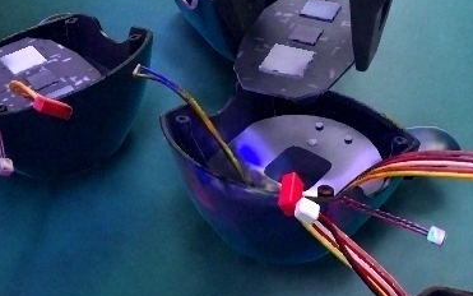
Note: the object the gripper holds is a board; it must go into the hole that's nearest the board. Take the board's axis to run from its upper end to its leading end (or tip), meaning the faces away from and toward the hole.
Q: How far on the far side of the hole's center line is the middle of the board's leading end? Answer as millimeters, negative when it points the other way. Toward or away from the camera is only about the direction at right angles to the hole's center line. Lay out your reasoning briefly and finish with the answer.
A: Leading end at (303,96), hole at (297,168)
Gap along the axis ≈ 27.7 mm
Pushed straight in, it lands at (304,153)
Its miss has a component of 15.0 px to the far side
Scale that way ≈ 1.74 px/mm
Offset = 15.0 / 1.74 = 8.6 mm
=> 8.6
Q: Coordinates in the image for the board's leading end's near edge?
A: (303,106)
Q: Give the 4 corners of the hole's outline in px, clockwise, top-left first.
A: (258,172), (292,143), (336,163), (303,195)
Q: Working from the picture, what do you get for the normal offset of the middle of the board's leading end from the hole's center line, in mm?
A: 9.0
